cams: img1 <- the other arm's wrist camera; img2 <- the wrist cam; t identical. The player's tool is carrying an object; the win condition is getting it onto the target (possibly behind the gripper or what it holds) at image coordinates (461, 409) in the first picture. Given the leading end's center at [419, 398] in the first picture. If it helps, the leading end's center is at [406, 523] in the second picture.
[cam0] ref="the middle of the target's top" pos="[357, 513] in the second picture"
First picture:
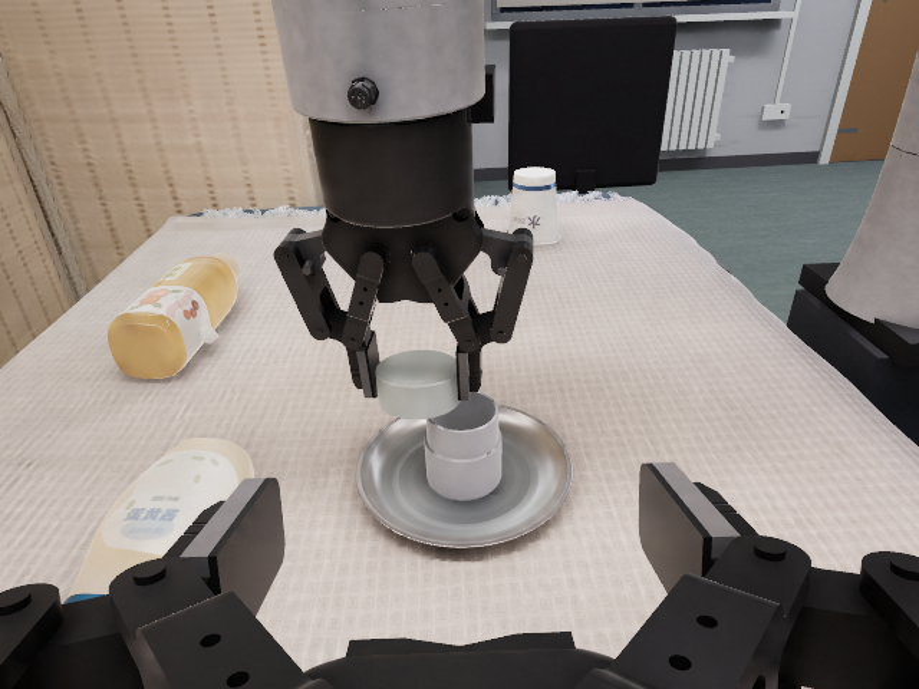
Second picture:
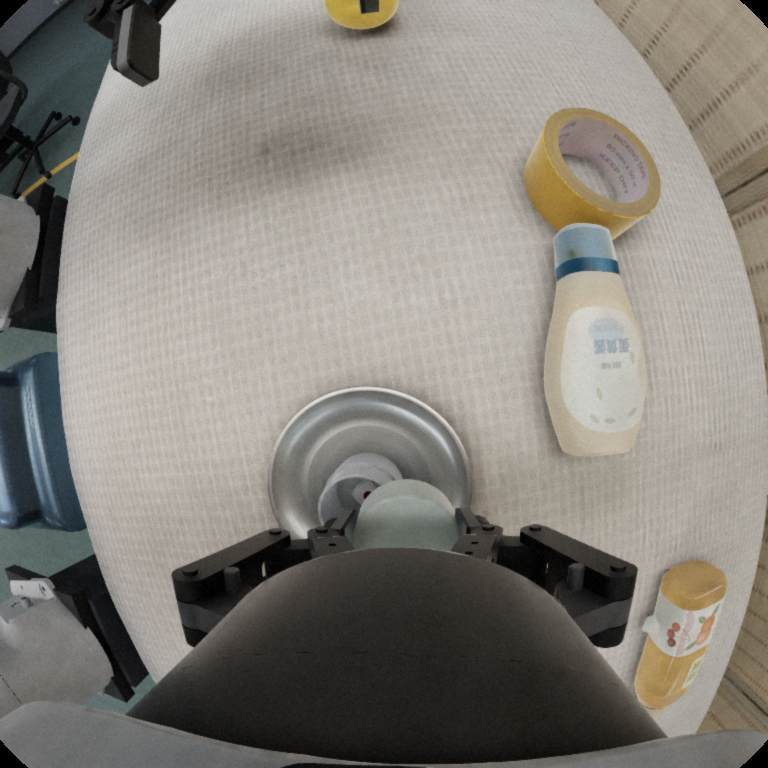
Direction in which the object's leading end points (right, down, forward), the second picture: [0.06, -0.10, 0.99]
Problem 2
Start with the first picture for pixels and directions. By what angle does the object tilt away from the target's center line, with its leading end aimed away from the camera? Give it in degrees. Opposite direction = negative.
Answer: -6
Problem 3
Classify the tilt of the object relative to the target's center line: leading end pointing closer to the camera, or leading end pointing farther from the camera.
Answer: Closer
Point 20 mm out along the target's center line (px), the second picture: [351, 526]
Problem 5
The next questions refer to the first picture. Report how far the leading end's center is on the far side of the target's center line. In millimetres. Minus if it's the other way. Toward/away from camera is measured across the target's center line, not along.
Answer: 9
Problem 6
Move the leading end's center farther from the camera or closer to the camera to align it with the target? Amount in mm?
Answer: Closer, 9 mm
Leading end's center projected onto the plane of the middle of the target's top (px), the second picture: [406, 520]
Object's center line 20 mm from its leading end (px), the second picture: [406, 542]
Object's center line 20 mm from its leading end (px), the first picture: [418, 369]
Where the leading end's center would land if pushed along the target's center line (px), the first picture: [420, 403]
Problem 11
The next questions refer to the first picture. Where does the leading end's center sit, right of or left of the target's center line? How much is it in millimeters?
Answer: Left, 26 mm
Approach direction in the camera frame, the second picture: [0.07, 0.01, 1.00]
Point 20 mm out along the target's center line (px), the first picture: [461, 382]
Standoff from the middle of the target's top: 4 mm
